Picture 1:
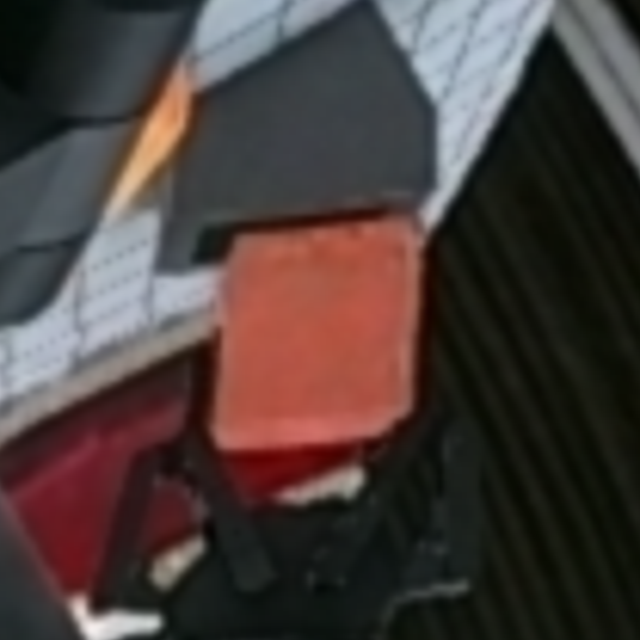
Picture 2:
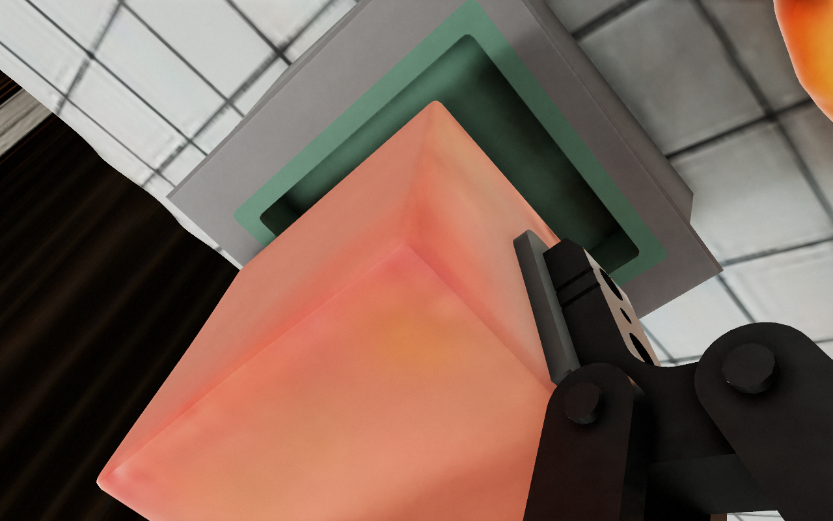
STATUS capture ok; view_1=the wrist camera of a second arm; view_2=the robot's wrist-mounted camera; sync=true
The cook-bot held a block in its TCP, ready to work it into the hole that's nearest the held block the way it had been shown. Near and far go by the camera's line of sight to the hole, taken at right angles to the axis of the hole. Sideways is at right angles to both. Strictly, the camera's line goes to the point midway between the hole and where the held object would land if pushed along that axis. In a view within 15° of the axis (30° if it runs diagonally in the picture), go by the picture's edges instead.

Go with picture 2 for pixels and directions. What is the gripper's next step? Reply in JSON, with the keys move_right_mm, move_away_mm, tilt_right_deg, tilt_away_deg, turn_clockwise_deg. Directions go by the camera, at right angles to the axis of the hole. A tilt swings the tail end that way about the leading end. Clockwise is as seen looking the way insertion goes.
{"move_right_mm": 4.8, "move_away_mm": -12.3, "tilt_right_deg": 0, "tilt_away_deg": 0, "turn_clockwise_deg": 1}

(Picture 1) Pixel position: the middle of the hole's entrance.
[286, 238]

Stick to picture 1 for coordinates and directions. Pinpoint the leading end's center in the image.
[318, 246]

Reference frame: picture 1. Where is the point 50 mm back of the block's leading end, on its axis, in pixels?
[307, 380]

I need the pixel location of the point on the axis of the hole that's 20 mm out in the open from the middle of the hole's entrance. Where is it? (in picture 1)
[282, 291]

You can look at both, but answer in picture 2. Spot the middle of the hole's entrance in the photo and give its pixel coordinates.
[447, 236]

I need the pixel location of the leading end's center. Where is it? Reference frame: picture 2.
[424, 286]

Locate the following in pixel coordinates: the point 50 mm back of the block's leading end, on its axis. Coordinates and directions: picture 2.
[406, 429]

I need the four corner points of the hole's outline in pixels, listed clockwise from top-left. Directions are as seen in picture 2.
[256, 218], [468, 30], [643, 254], [432, 384]

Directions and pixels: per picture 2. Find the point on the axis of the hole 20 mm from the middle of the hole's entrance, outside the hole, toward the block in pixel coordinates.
[445, 276]

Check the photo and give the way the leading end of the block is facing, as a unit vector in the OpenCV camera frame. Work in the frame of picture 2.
[0.08, -0.49, 0.87]

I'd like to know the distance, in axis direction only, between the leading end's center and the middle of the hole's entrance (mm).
5.4 mm

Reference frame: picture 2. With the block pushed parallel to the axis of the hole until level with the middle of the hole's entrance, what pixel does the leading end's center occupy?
[425, 275]

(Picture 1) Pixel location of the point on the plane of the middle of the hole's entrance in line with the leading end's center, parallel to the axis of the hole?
[319, 232]

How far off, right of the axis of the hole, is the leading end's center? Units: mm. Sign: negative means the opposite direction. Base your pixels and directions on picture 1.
12.6
